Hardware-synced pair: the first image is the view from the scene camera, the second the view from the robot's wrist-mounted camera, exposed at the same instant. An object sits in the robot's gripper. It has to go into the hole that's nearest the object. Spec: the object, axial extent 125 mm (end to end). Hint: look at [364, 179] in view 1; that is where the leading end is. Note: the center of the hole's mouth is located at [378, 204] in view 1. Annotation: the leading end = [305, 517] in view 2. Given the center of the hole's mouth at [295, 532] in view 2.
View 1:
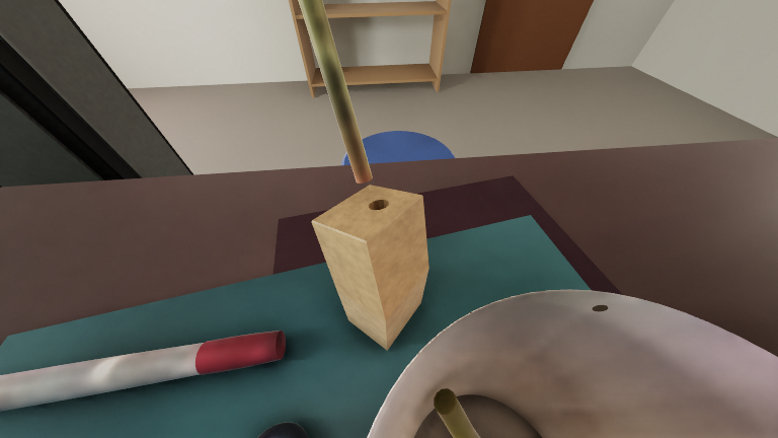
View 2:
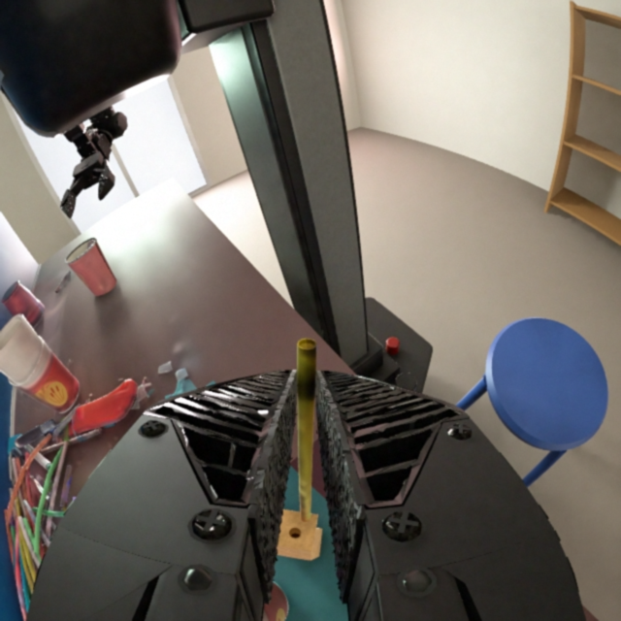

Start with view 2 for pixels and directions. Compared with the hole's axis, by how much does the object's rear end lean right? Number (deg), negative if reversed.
0

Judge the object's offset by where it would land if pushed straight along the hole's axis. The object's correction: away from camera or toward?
Toward the camera.

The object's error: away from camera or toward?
Away from the camera.

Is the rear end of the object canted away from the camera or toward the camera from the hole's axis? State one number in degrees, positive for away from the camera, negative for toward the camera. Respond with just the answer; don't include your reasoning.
+5
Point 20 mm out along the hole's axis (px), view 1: [367, 144]
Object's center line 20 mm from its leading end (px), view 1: [347, 121]
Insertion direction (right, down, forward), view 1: [0.15, 0.84, 0.52]
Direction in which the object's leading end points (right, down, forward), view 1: [0.23, 0.85, 0.48]
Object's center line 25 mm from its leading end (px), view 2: [305, 499]
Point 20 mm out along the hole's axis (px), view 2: [294, 523]
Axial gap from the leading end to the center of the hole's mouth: 5.7 mm
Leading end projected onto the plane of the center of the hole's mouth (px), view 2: [305, 520]
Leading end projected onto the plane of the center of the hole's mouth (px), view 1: [367, 194]
